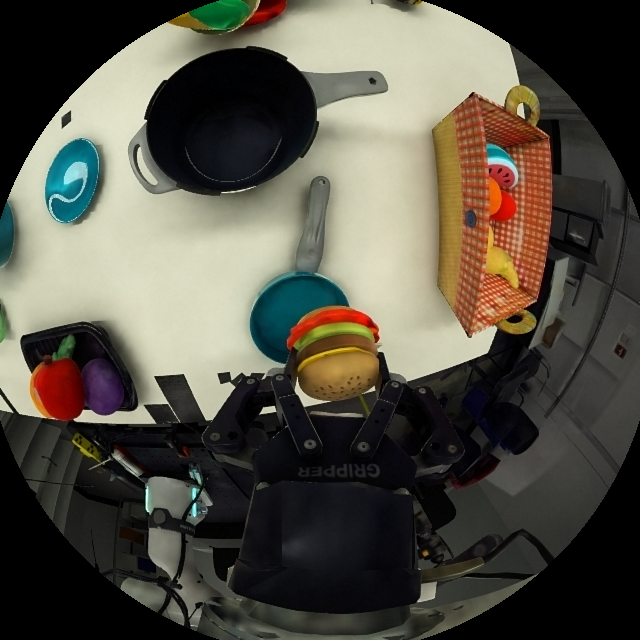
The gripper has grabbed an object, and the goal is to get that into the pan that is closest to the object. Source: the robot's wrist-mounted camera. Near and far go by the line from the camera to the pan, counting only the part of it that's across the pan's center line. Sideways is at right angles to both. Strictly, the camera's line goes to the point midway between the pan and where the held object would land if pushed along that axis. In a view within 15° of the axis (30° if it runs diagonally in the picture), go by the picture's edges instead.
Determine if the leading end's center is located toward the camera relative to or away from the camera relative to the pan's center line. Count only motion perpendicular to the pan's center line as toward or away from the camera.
Toward
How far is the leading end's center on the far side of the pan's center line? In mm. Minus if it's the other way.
-15.7
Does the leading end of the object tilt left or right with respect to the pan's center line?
Right
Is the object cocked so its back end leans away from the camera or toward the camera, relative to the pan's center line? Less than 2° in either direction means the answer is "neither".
Away
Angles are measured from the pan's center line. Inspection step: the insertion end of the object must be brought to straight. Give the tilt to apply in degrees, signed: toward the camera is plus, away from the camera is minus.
-21°
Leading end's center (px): (329, 325)
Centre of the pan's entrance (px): (301, 324)
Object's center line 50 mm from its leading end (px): (339, 377)
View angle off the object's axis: 56°
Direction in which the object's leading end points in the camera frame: [-0.14, -0.80, 0.59]
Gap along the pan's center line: 47.2 mm
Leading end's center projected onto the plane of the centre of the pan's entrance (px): (316, 303)
